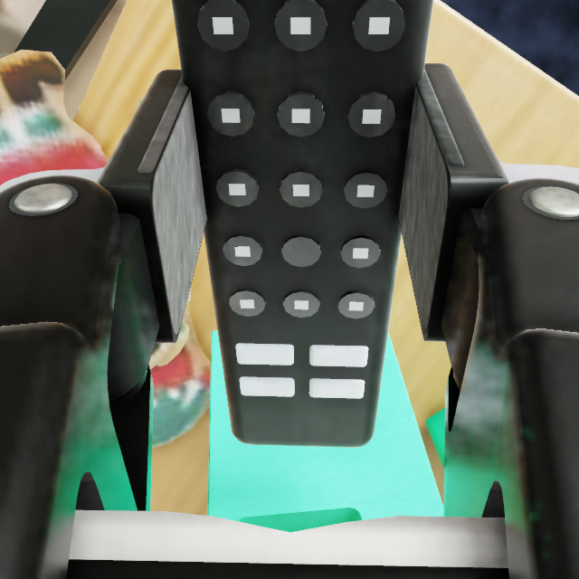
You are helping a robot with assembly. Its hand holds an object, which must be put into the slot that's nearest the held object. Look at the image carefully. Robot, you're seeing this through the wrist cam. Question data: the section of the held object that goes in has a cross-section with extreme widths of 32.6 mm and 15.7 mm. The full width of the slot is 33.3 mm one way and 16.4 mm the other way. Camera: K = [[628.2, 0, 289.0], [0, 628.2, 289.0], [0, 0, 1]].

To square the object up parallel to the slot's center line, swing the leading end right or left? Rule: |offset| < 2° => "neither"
neither

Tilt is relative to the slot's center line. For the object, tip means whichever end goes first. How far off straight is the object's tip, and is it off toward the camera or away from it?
6°, away from the camera

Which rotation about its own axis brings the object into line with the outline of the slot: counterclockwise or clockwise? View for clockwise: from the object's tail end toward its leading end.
Counterclockwise

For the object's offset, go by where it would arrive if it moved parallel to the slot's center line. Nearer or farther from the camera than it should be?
farther

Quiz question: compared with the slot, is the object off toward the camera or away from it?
Away from it
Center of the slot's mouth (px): [300, 541]
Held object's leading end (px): [303, 422]
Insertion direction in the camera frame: [0.03, 0.79, 0.61]
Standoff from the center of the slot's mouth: 32.4 mm
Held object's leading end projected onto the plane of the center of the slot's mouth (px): [305, 502]
